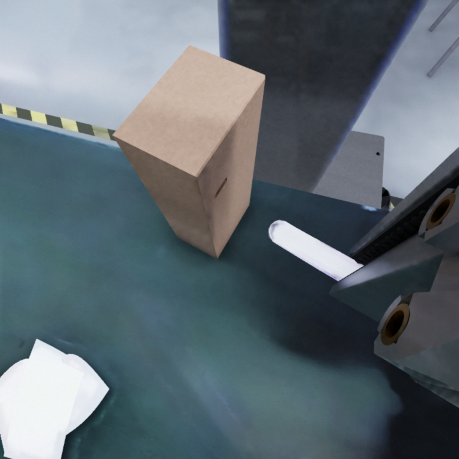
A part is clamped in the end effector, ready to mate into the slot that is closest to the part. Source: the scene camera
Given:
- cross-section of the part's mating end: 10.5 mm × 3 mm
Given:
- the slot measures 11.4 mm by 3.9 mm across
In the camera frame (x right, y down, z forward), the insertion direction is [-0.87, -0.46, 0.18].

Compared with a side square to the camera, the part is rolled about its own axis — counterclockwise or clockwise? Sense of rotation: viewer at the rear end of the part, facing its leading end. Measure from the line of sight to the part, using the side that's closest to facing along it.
Clockwise
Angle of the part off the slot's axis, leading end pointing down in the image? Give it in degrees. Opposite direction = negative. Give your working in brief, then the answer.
Leading end at [270, 226]
30 mm back along its center line: [330, 261]
If it were straight, that would be at [334, 258]
The difference has a component of 4.3 px down in the image
At about 2.36 px/mm, that's 4.3 / 2.36 = 1.8 mm
Its rear end leans asin(1.8 / 30) = 3° that way, so its leading end points up in the image
So: -3
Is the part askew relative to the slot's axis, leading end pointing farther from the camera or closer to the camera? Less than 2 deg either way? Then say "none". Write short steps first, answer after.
If it were straight, the part would be seen about 87° from end-on
It's seen about 95° from end-on
Its rear end leans 95 - 87 = 8° farther from the camera, so its leading end points closer to the camera
So: Closer
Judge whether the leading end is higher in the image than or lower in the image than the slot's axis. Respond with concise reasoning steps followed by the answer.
Leading end at [270, 226], slot at [220, 188]
Gap along the axis ≈ 27.5 mm
Pushed straight in, it lands at [215, 198]
Its miss has a component of 11.5 px down in the image
Scale that way ≈ 2.22 px/mm
Offset = 11.5 / 2.22 = 5.2 mm
So: Lower
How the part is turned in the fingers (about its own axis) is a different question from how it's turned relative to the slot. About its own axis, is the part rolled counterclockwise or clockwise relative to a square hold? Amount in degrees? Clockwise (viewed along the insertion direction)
0 deg
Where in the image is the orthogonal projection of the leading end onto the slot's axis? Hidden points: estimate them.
[275, 215]
